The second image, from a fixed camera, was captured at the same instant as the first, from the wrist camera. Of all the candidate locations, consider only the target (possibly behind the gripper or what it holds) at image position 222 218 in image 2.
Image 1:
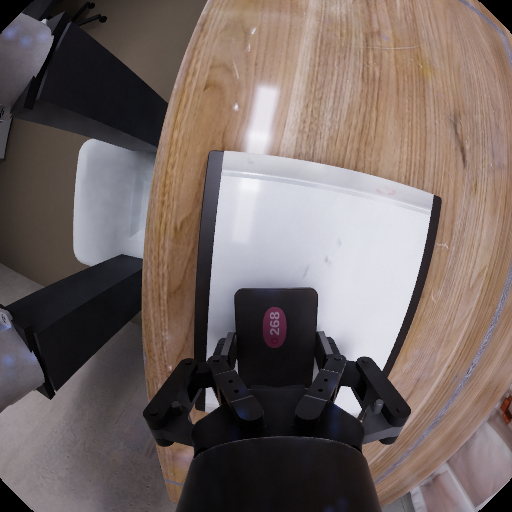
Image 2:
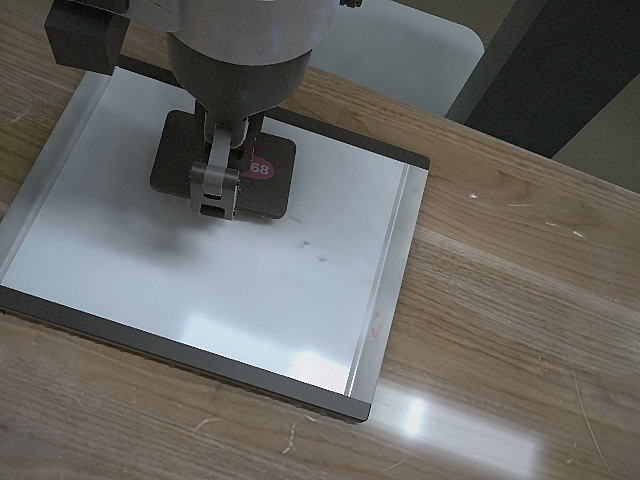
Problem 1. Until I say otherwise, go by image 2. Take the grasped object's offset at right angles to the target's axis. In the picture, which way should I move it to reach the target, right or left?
left
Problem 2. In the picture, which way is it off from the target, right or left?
right
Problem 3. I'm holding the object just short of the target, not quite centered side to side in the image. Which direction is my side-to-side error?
Rightward.
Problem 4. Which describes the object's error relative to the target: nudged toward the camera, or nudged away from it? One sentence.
It's nudged away from the camera.
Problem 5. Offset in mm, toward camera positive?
-34.0 mm
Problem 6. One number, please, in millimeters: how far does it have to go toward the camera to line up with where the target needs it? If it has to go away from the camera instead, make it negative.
+34.0 mm
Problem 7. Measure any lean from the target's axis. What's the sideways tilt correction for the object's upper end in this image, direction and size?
Left, 7°
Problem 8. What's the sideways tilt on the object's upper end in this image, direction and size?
Right, 7°
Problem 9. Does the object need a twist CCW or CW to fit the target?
It needs a 9° twist CW.
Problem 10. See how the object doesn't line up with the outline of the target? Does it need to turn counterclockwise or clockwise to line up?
clockwise
